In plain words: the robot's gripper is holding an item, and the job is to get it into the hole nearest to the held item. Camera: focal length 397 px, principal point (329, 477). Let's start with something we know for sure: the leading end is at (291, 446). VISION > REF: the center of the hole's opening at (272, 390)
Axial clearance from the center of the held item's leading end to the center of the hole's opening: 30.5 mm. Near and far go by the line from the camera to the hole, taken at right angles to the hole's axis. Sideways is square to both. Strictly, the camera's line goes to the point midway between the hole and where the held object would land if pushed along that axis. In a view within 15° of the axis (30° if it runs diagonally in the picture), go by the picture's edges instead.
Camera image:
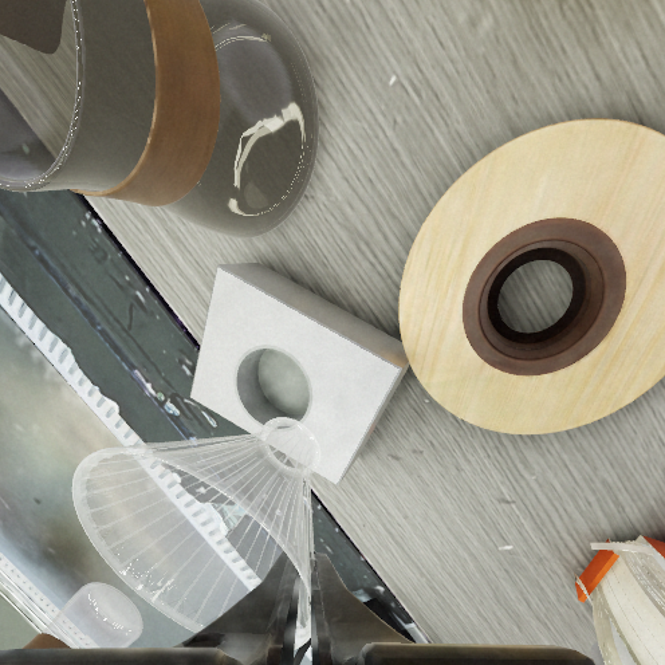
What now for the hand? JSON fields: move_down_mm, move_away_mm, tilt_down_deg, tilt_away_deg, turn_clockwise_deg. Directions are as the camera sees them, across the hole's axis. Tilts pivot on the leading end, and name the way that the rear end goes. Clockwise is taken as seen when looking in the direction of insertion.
{"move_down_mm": -29.2, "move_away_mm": 9.6, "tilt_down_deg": -5, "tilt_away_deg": -6, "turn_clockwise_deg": 0}
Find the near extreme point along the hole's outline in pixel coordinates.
(300, 367)
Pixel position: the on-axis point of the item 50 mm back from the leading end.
(236, 511)
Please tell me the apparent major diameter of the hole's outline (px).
85 px
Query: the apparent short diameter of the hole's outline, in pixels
68 px
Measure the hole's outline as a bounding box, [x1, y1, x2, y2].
[236, 348, 309, 428]
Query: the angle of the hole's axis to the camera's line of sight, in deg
34°
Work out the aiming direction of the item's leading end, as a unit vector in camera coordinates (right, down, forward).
[0.37, -0.58, 0.73]
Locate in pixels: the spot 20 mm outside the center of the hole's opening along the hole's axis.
(253, 401)
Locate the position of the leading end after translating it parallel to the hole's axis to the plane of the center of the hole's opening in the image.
(315, 424)
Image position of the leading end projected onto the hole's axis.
(242, 408)
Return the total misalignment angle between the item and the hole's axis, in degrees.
8°
